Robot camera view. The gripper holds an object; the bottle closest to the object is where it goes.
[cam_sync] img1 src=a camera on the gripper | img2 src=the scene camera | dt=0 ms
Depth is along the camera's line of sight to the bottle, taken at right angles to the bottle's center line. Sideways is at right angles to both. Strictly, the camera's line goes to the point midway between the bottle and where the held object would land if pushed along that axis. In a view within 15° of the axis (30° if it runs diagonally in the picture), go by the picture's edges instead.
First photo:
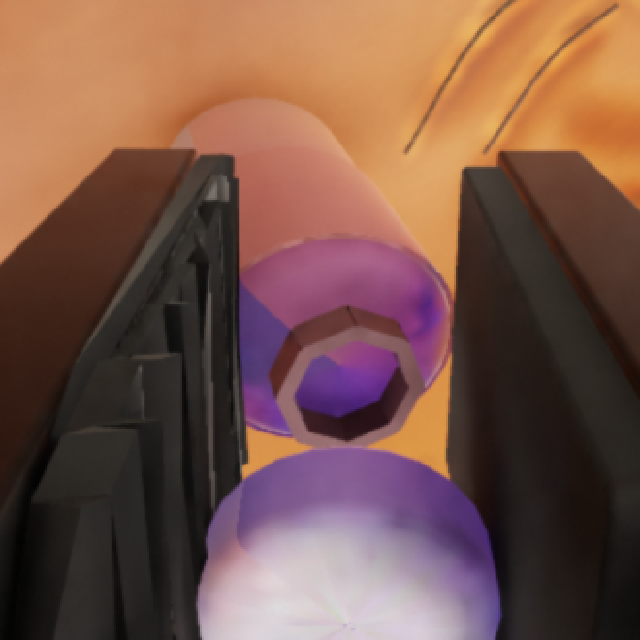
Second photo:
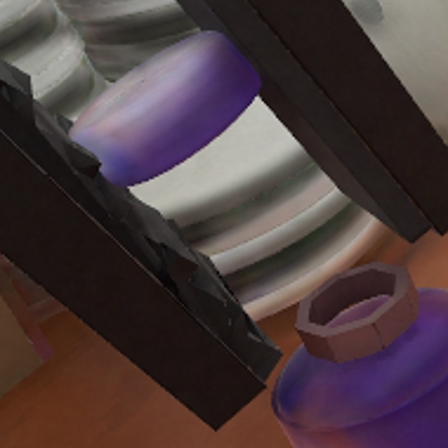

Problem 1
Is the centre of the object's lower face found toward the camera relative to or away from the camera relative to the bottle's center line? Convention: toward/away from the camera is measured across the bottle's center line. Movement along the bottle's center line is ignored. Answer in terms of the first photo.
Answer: toward

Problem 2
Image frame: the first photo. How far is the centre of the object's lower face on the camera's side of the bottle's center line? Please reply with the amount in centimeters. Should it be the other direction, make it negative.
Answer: +0.68

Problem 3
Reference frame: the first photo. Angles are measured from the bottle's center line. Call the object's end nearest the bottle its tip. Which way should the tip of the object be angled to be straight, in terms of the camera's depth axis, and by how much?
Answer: Toward the camera, 9°

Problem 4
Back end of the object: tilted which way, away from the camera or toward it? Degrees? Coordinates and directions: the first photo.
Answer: Toward the camera, 9°

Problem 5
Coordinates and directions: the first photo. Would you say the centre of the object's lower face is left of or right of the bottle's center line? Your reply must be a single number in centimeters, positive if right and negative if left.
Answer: -0.46

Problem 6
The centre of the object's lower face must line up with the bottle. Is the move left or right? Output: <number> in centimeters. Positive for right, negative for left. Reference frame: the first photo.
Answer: +0.46

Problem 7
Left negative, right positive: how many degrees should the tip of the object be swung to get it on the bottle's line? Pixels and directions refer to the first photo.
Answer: -11°

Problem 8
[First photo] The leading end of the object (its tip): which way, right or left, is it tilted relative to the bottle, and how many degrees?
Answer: Right, 11°
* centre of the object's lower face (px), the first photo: [347, 545]
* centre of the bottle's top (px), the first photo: [352, 392]
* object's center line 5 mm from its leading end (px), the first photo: [348, 599]
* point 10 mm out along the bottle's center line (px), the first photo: [383, 462]
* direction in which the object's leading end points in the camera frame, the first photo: [-0.01, -0.39, 0.92]
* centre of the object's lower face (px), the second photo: [191, 133]
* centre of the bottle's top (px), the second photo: [352, 297]
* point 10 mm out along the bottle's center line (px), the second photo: [318, 226]
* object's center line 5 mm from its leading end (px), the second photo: [157, 96]
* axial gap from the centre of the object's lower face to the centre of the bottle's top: 2.38 cm
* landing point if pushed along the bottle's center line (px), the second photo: [284, 310]
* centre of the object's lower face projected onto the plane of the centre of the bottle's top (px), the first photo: [279, 352]
